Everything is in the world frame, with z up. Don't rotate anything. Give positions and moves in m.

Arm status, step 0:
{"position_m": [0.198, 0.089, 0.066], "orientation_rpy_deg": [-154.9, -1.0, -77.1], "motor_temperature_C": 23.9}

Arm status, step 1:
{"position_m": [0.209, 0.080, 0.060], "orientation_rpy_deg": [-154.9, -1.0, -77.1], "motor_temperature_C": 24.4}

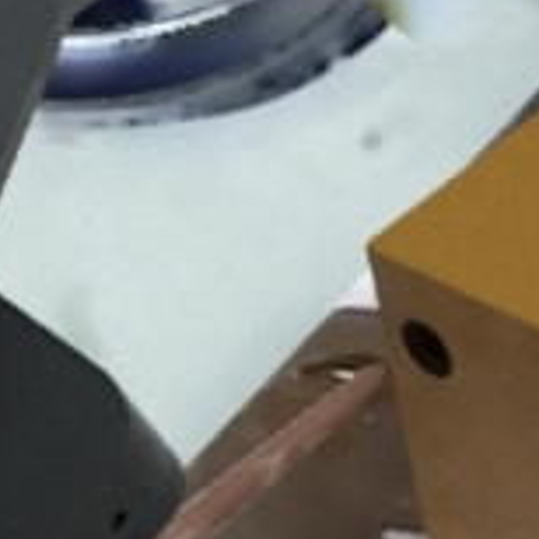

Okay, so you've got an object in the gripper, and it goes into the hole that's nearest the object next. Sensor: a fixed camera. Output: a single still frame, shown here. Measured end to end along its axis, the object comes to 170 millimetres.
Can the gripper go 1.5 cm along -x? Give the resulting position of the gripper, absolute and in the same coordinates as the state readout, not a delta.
[0.194, 0.080, 0.060]
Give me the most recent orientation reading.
[-154.9, -1.0, -77.1]
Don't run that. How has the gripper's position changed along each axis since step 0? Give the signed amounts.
[0.011, -0.009, -0.006]
